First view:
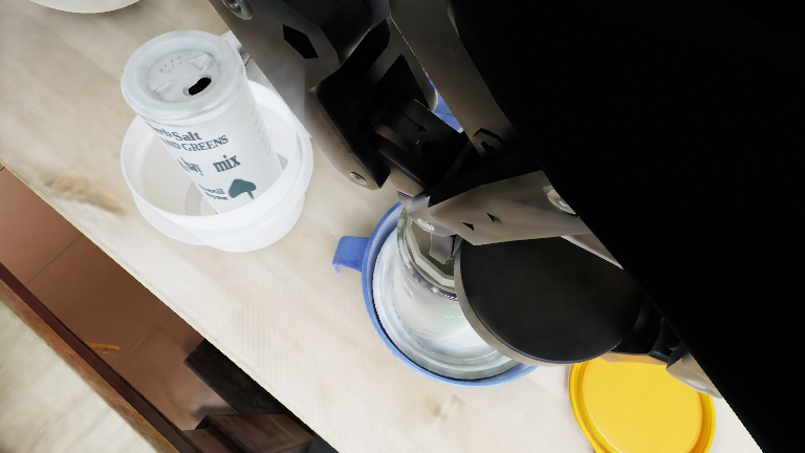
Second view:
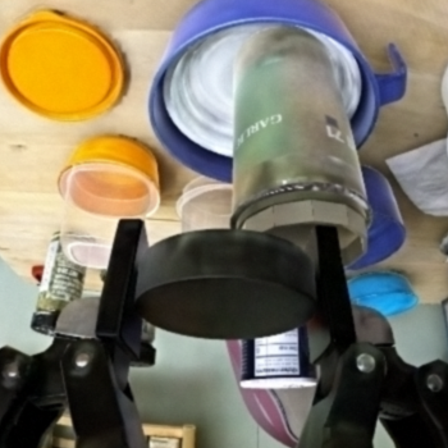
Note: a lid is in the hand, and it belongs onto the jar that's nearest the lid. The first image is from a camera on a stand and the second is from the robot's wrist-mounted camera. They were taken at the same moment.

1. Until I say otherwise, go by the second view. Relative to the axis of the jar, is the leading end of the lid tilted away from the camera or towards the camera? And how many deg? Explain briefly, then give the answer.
Leading end at [226, 275]
10 mm back along its center line: [225, 308]
If it were straight, that would be at [225, 308]
The difference has a component of 0.8 px towards the camera
At about 1.11 px/mm, that's 0.8 / 1.11 = 0.7 mm
Its back end leans asin(0.7 / 10) = 4° that way, so its leading end points away from the camera
=> Away, 4°
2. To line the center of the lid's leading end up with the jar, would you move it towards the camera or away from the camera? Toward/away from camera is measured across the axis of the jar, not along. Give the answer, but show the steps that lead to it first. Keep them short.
The second view: leading end at [226, 275], jar at [303, 254]
The first view: leading end at [538, 278], jar at [470, 223]
Let g be the gap along the axis, d the offset away from the second view's camera, and s the offset to the right in the second view
s ≈ -24.0 mm
In the second view it looks 4.2 mm out along the axis: 0.91 g + 0.41 d + 0.04 s = 4.2
In the first view it looks -6.4 mm out along the axis: 0.45 g + 0.89 d - 0.05 s = -6.4
Solving: g = 12.3 mm, d = -14.8 mm
=> Away
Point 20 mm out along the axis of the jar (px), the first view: [483, 196]
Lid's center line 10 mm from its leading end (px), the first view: [549, 269]
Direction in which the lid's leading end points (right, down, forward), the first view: [-0.01, 0.34, 0.94]
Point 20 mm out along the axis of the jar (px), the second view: [307, 312]
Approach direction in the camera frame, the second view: [0.02, -0.88, 0.48]
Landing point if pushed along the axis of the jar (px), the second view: [227, 236]
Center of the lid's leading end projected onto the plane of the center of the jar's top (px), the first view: [525, 289]
